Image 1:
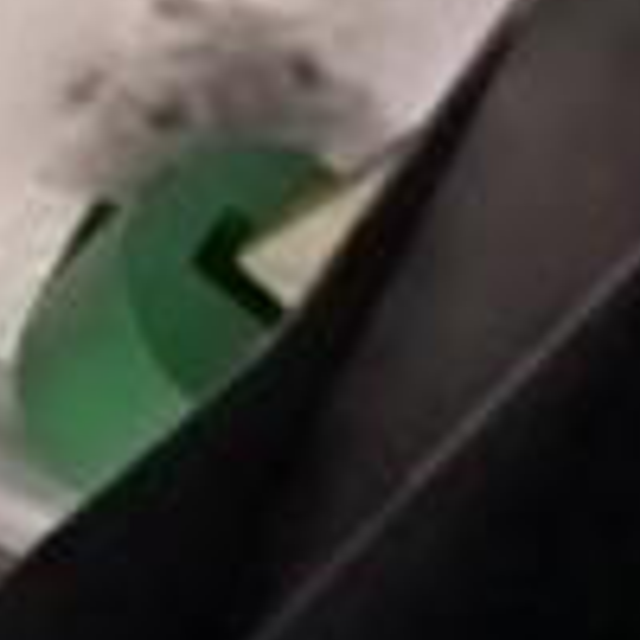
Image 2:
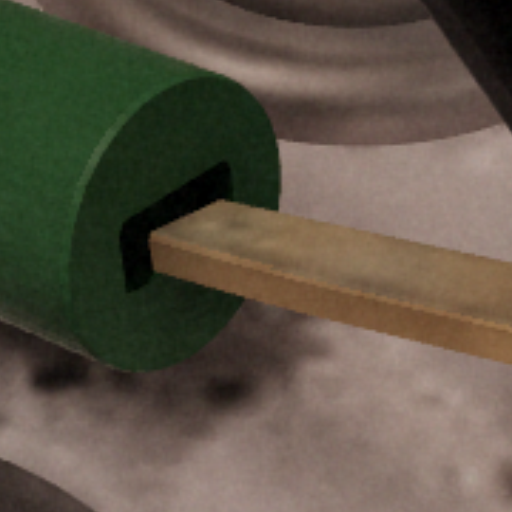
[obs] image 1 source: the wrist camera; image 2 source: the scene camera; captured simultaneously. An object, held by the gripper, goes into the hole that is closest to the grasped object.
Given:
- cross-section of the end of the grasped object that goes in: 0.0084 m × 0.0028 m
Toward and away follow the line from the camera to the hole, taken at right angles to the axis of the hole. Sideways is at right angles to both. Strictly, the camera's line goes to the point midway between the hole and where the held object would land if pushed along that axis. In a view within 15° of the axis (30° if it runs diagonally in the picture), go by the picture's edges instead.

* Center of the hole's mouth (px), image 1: (273, 284)
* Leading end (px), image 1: (285, 281)
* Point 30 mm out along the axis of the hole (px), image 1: (510, 106)
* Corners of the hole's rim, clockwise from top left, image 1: (229, 203), (355, 304), (317, 367), (187, 263)
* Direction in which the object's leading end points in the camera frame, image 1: [-0.37, 0.32, 0.87]
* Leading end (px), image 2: (189, 233)
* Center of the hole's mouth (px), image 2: (178, 225)
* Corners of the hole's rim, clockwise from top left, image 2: (117, 225), (229, 156), (236, 226), (126, 296)
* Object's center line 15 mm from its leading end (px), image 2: (348, 271)
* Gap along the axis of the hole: 1.4 mm
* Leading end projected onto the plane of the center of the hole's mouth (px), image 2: (174, 228)
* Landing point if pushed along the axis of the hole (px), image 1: (277, 288)

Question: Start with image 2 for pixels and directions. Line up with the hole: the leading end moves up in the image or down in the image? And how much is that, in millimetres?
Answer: 0.2 mm up

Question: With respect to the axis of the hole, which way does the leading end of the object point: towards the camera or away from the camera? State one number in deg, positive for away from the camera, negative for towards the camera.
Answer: 6

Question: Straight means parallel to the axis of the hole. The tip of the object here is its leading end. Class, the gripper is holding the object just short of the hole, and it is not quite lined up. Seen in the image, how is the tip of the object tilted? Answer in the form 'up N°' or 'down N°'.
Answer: down 6°

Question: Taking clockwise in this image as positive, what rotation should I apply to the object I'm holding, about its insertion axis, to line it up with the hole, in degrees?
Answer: -6°

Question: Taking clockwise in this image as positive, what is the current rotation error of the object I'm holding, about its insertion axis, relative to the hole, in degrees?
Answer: +6°

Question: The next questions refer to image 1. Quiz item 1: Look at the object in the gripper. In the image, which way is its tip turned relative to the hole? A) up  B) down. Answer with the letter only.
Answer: A

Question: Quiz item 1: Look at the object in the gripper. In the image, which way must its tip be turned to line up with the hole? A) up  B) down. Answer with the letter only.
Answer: B
